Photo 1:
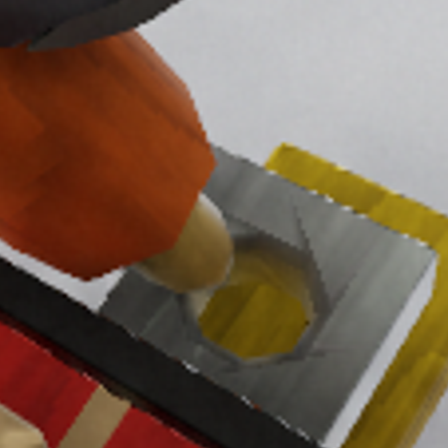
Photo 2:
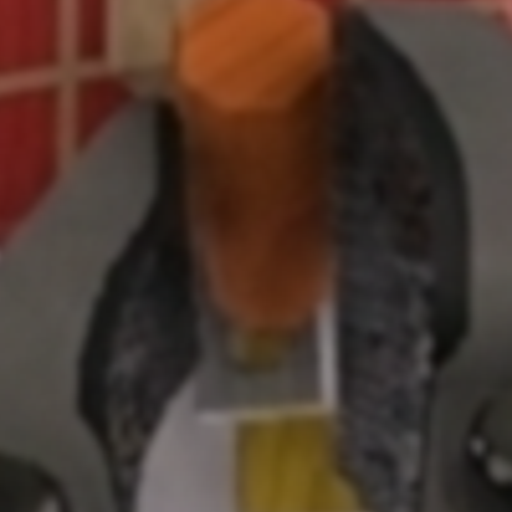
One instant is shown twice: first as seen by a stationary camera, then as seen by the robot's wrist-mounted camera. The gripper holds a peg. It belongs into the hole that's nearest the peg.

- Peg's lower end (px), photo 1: [207, 267]
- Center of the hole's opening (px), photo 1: [251, 297]
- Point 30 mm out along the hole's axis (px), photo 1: [228, 54]
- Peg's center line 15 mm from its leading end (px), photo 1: [107, 176]
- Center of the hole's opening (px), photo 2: [255, 335]
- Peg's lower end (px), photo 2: [277, 330]
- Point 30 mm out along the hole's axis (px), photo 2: [163, 279]
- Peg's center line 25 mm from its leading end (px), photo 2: [268, 233]
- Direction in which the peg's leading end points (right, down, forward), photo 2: [0.08, 0.50, 0.86]
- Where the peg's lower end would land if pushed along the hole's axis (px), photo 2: [280, 332]
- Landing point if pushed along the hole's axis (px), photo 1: [208, 274]

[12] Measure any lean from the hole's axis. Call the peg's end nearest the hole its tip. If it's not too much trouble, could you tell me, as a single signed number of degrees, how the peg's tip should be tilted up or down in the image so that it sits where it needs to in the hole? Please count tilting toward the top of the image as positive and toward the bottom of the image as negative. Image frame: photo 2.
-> +12°

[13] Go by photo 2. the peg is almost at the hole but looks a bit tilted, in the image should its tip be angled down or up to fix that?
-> its tip should be angled up.

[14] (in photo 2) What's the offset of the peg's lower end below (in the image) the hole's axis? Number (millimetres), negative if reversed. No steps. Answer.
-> -0.1

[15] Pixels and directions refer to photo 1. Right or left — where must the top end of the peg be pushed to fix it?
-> It must be pushed to the right.

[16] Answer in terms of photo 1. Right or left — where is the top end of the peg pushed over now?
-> It is pushed over to the left.
